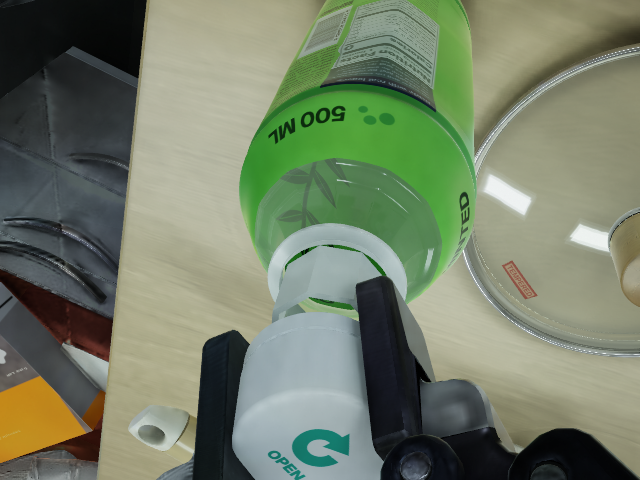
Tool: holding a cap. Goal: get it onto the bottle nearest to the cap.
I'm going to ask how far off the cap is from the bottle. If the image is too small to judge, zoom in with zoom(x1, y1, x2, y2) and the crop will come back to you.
zoom(190, 210, 440, 460)
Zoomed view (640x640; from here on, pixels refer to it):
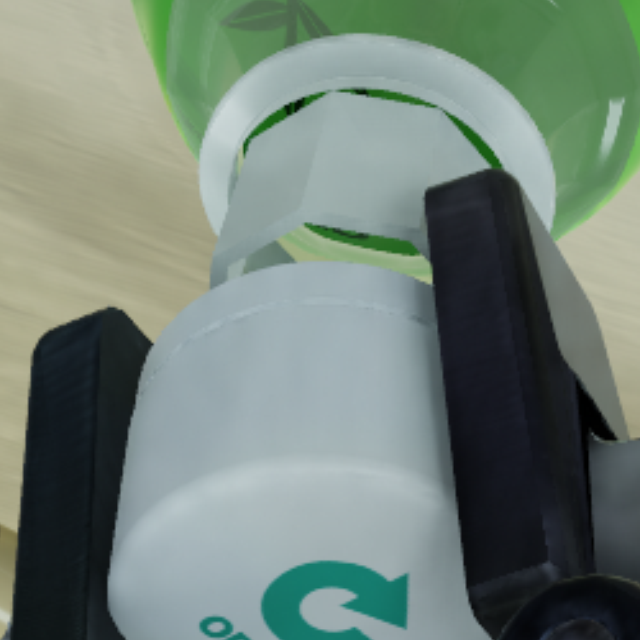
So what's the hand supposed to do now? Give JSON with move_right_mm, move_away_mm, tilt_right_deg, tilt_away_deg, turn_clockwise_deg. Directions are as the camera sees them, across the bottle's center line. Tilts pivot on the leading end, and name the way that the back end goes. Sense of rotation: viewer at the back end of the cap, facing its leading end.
{"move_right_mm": 0.0, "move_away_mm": -0.3, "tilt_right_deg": -7, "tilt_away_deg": 1, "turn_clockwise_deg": 0}
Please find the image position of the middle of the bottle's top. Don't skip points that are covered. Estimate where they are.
(345, 327)
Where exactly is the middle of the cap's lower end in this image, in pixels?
(327, 406)
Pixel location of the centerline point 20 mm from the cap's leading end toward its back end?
(318, 609)
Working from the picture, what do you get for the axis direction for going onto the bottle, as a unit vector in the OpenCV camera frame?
[0.16, -0.54, 0.82]
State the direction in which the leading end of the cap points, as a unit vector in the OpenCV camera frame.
[0.03, -0.55, 0.83]
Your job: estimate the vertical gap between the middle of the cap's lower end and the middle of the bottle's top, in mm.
9 mm
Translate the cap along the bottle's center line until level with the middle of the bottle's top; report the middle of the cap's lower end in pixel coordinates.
(345, 330)
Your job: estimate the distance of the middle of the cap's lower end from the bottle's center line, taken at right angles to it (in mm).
0 mm
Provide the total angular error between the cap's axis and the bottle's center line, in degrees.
7°
